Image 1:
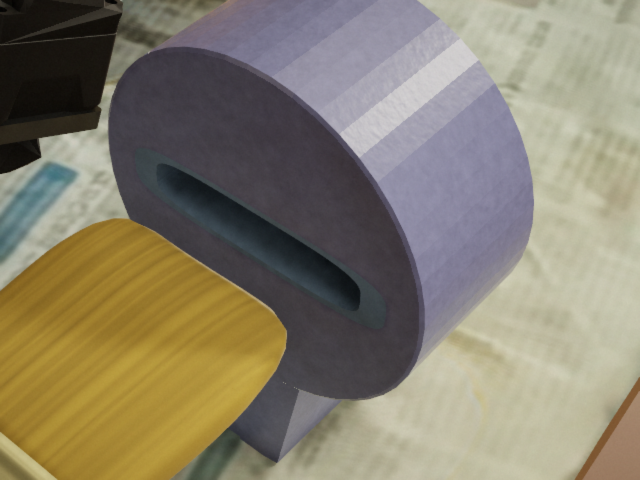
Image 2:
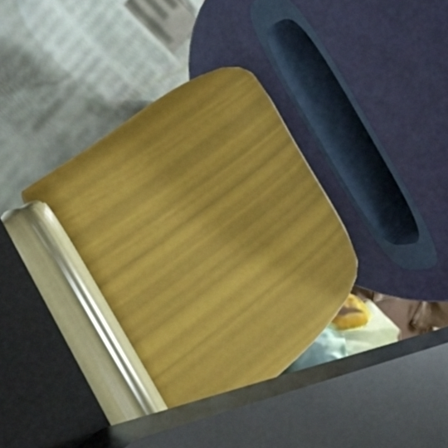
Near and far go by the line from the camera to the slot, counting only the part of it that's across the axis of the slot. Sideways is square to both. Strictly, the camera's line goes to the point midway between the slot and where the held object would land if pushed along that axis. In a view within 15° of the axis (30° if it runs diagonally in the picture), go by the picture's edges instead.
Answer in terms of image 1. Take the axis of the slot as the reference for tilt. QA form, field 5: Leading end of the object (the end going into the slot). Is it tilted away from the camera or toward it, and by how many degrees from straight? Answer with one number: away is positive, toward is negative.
-5°
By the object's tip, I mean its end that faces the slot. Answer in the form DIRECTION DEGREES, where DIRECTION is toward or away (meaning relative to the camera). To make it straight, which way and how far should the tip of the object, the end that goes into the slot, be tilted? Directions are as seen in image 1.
away 5
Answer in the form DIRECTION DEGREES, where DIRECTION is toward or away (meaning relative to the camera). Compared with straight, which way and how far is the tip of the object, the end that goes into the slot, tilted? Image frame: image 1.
toward 5
